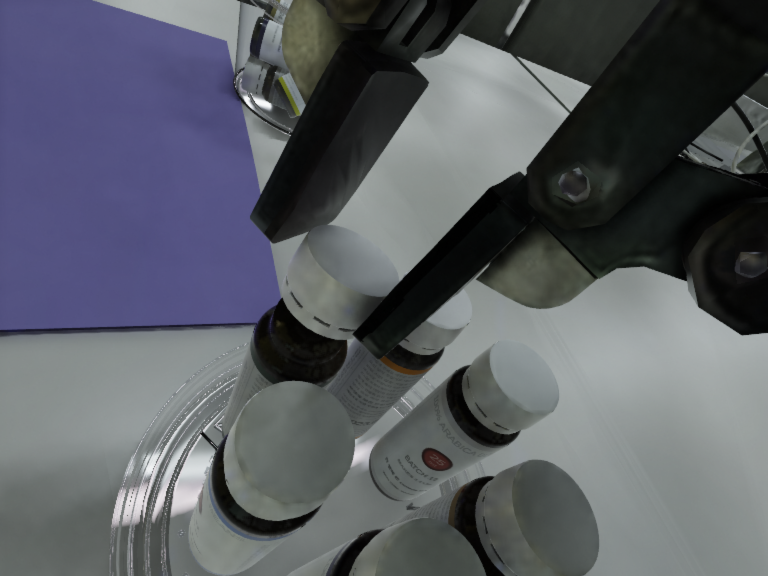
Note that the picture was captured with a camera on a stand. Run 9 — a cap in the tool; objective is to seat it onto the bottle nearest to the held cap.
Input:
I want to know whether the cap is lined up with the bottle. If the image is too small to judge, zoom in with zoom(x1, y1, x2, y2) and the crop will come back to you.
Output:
zoom(260, 260, 430, 430)
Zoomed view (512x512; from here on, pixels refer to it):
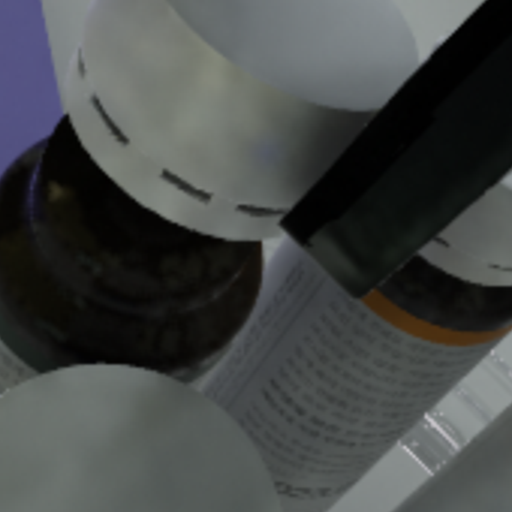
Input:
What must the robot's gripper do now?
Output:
Tilt the cap's tail end 4° left and 12° toward the camera, pivoting on its lower end. Shift the cap 0.8 mm left and 1.8 mm away from the camera. Then slide it straight on.
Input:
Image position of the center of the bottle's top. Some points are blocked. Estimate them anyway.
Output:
[161, 178]
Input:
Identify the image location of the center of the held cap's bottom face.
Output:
[199, 129]
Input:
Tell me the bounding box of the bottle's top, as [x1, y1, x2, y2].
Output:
[45, 86, 270, 279]
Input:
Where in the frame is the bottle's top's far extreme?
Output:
[202, 101]
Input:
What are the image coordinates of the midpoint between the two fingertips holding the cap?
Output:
[243, 51]
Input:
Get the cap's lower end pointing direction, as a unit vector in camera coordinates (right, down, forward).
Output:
[-0.51, 0.69, 0.51]
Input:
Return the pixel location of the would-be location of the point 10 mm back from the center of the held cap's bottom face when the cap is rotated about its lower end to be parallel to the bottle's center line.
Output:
[245, 42]
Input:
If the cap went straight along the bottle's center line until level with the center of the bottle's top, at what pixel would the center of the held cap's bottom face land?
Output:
[163, 198]
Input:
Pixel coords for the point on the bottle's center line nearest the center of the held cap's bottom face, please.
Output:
[197, 108]
